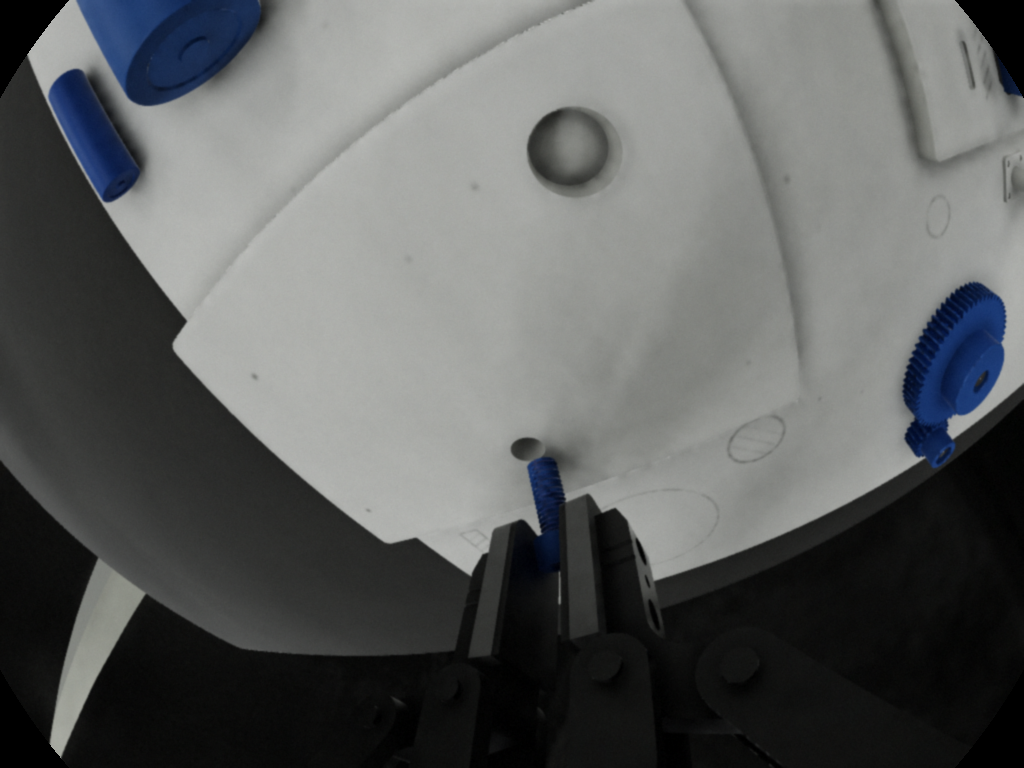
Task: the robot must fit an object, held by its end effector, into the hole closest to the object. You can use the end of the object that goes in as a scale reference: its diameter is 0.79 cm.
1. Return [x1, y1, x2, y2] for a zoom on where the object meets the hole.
[460, 410, 610, 560]
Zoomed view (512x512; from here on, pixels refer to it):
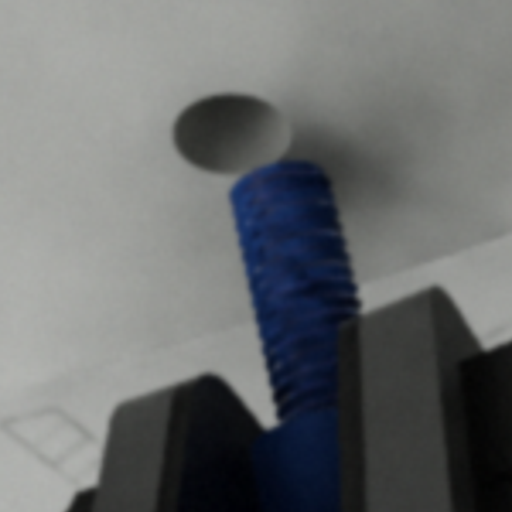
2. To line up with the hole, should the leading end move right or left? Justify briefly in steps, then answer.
Leading end at (279, 185), hole at (231, 136)
Gap along the axis ≈ 3.5 mm
Pushed straight in, it lands at (278, 152)
Its miss has a component of 47.2 px right
Scale that way ≈ 12.76 px/mm
Offset = 47.2 / 12.76 = 3.7 mm
So: Left
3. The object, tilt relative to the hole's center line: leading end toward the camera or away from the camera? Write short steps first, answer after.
If it were straight, the object would be seen about 49° from end-on
It's seen about 64° from end-on
Its tail end leans 64 - 49 = 15° away from the camera, so its leading end points toward the camera
So: Toward
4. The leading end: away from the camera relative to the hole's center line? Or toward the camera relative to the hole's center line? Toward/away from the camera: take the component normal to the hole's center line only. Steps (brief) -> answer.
Leading end at (279, 185), hole at (231, 136)
Gap along the axis ≈ 3.5 mm
Pushed straight in, it lands at (278, 152)
Its miss has a component of 16.1 px away from the camera
Scale that way ≈ 8.69 px/mm
Offset = 16.1 / 8.69 = 1.9 mm
So: Away
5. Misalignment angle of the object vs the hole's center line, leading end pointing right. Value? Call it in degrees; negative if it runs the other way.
-11
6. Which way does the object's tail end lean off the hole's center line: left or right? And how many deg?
Right, 11 degrees
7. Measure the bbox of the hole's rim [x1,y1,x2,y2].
[174, 95, 289, 174]
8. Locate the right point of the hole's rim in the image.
(289, 136)
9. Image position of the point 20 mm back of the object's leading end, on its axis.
(335, 429)
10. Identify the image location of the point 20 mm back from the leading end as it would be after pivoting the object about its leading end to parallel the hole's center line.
(282, 404)
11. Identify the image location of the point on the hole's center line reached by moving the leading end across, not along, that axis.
(231, 169)
